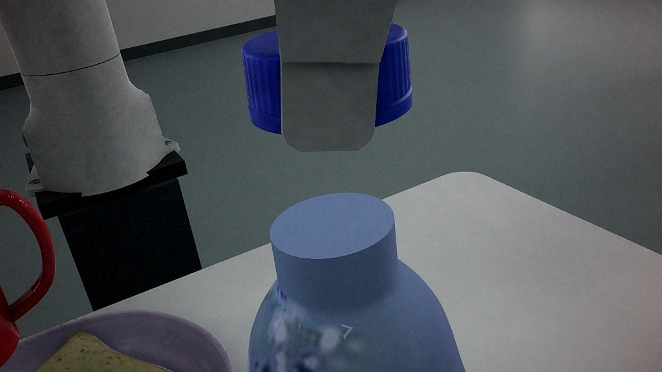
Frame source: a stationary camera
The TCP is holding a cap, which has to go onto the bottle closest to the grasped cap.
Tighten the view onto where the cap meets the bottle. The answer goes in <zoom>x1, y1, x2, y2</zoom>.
<zoom>190, 30, 500, 340</zoom>
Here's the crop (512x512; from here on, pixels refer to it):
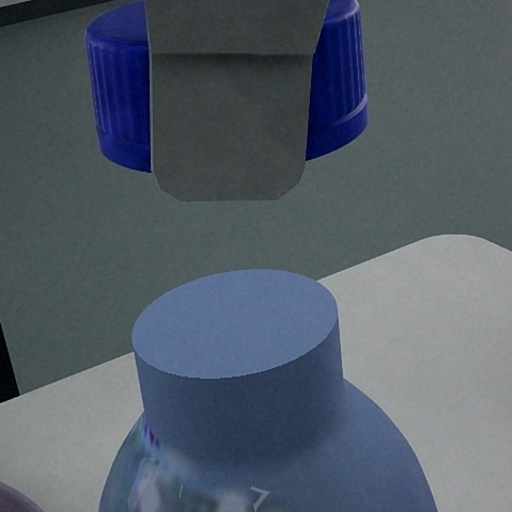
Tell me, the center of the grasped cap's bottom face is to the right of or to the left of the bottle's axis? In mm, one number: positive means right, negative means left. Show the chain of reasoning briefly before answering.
Bottom at (232, 128), bottle at (235, 318)
Gap along the axis ≈ 32.3 mm
Pushed straight on, it lands at (257, 314)
Its miss has a component of 23.1 px right
Scale that way ≈ 6.09 px/mm
Offset = 23.1 / 6.09 = 3.8 mm
So: +3.8
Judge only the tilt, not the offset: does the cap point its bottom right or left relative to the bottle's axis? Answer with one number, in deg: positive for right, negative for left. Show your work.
Bottom at (232, 128)
10 mm back along its center line: (226, 63)
If it were straight, that would be at (224, 63)
The difference has a component of 2.4 px right
At about 6.87 px/mm, that's 2.4 / 6.87 = 0.3 mm
Its back end leans asin(0.3 / 10) = 2° that way, so its bottom points left
So: -2
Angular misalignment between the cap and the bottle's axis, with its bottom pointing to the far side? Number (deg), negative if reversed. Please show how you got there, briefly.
Bottom at (232, 128)
10 mm back along its center line: (226, 63)
If it were straight, that would be at (224, 63)
The difference has a component of 0.3 px to the far side
At about 1.8 px/mm, that's 0.3 / 1.8 = 0.2 mm
Its back end leans asin(0.2 / 10) = 1° that way, so its bottom points to the near side
So: -1
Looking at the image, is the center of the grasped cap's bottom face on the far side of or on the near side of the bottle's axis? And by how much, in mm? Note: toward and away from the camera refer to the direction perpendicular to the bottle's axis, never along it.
0.3 mm to the far side
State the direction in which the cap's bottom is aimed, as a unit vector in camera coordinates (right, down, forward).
[0.09, 0.90, 0.43]
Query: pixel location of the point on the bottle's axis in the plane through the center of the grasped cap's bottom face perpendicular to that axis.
(207, 132)
